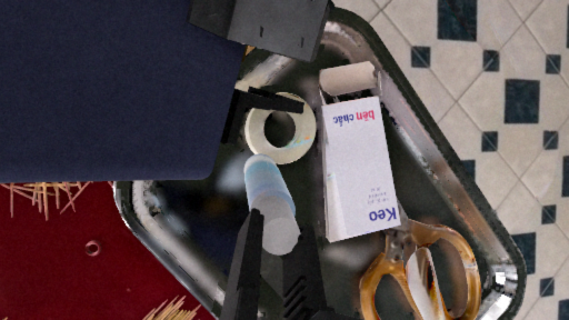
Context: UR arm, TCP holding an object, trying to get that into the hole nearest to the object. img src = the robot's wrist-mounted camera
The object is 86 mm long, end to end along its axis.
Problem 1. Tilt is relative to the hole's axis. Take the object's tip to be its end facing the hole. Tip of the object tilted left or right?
Right

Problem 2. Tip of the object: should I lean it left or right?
Left.

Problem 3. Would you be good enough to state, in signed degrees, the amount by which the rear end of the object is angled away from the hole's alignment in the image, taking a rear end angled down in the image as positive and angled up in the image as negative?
+13°

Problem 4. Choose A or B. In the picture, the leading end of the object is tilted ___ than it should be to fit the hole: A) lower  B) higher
B

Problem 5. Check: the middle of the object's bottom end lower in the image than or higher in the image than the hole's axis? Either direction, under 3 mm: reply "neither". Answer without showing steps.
lower

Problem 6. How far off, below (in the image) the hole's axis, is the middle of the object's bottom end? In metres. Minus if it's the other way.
0.027
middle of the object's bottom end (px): [260, 169]
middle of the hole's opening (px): [283, 128]
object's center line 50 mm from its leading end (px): [269, 200]
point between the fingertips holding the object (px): [276, 230]
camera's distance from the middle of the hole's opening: 22.8 cm
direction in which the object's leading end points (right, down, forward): [-0.16, -0.28, 0.94]
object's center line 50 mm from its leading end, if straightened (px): [278, 177]
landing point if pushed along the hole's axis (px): [257, 168]
